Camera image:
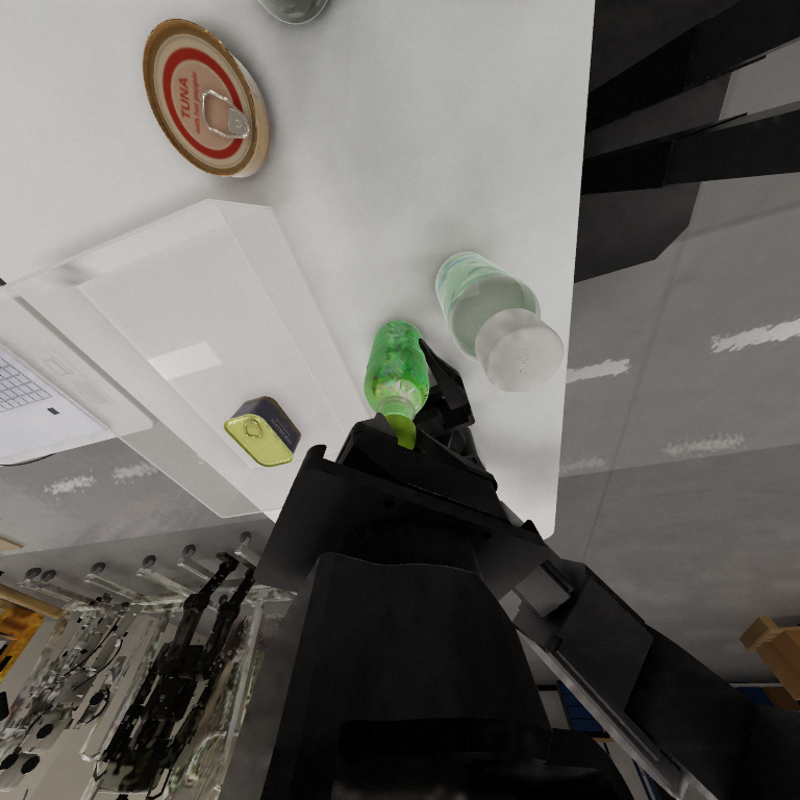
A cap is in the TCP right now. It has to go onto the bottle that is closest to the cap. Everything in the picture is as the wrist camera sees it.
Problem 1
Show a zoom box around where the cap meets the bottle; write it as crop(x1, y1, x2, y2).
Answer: crop(330, 370, 440, 480)
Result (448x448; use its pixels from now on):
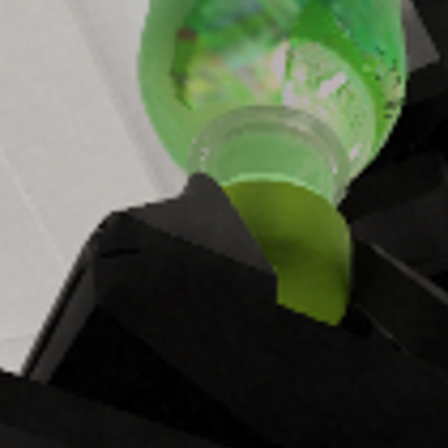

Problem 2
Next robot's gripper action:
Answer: Move the cap 2.0 mm away from the camera. Then guide it straight on.
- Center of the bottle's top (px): (265, 225)
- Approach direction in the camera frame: [0.02, -0.59, 0.81]
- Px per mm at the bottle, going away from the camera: 4.0
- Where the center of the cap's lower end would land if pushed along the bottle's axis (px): (267, 217)
